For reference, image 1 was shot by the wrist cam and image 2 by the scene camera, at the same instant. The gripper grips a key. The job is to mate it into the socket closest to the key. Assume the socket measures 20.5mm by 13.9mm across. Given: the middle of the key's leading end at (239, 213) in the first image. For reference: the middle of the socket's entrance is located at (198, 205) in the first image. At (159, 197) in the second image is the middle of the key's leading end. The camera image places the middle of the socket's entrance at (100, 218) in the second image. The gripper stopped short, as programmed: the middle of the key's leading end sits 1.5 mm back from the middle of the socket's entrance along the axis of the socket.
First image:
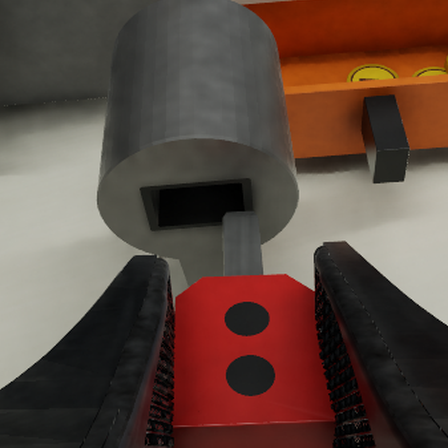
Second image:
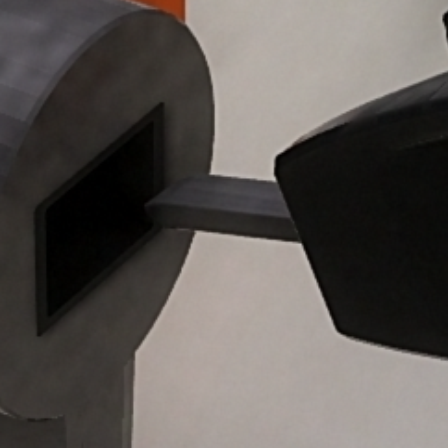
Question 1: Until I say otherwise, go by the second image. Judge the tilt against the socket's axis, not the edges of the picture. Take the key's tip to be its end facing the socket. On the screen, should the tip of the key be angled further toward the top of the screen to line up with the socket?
Yes
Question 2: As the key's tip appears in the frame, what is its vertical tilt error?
Tip tilted down
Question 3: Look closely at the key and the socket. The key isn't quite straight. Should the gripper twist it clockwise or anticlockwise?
anticlockwise
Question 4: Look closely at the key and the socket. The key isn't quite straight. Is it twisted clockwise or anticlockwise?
clockwise
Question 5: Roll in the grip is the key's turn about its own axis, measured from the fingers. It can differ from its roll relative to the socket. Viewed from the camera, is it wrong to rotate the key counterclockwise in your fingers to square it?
No
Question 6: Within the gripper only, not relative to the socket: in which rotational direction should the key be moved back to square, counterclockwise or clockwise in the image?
Counterclockwise
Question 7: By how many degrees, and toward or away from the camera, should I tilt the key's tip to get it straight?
10 degrees, toward the camera.
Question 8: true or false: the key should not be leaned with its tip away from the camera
true
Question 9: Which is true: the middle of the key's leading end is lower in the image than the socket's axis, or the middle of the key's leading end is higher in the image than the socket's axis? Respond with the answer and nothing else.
Higher
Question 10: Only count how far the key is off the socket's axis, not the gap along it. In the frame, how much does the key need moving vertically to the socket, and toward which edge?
4 mm, toward the bottom edge
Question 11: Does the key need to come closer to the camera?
Yes.
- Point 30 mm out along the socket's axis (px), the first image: (201, 327)
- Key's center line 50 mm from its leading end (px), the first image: (251, 403)
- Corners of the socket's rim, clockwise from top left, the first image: (149, 190), (241, 182), (245, 219), (158, 227)
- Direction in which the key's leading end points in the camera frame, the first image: [-0.03, -0.53, 0.85]
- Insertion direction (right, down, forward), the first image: [-0.05, -0.72, 0.69]
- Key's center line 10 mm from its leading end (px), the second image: (236, 206)
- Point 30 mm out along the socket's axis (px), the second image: (342, 309)
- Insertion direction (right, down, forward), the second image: [-0.83, -0.31, 0.46]
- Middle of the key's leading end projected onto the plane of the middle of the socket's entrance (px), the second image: (148, 193)
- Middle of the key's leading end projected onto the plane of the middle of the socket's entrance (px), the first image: (239, 207)
